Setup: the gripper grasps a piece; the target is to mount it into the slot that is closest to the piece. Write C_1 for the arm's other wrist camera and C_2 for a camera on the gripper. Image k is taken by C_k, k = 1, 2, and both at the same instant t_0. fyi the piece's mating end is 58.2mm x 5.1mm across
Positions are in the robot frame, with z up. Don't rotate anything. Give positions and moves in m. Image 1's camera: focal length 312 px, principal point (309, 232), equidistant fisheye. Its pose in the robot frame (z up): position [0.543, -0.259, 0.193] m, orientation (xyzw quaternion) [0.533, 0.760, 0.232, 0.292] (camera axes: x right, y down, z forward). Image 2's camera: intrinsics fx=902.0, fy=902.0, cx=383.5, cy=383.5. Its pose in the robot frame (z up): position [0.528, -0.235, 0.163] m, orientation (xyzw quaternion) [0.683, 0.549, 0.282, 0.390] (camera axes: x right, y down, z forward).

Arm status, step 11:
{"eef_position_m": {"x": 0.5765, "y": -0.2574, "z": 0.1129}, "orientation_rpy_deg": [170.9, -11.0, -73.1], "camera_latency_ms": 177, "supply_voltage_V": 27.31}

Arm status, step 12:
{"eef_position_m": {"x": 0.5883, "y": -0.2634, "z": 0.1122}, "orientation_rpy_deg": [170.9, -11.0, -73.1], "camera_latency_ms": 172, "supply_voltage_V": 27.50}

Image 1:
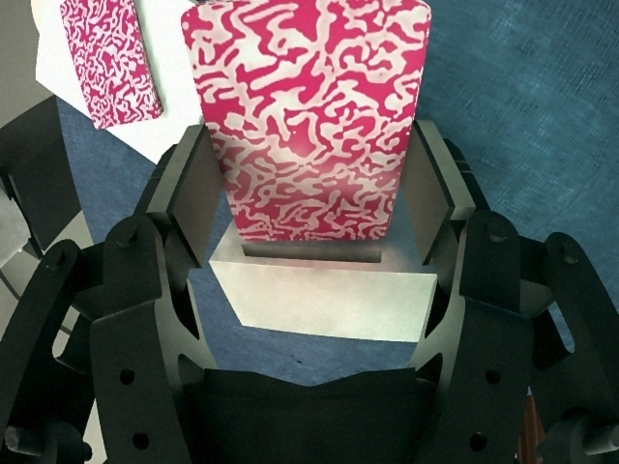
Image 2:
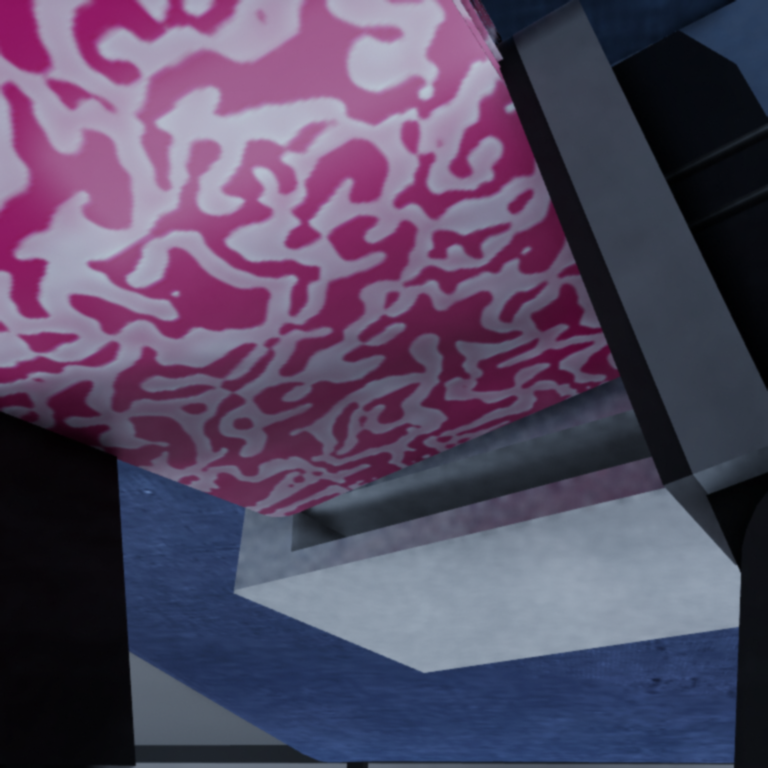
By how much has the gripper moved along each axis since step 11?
{"x": 0.0118, "y": -0.0060, "z": -0.0007}

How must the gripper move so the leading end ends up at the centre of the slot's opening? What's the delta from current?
{"x": 0.0053, "y": -0.0006, "z": 0.0050}

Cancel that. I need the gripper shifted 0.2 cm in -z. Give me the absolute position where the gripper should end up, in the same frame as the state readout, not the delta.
{"x": 0.5883, "y": -0.2634, "z": 0.1102}
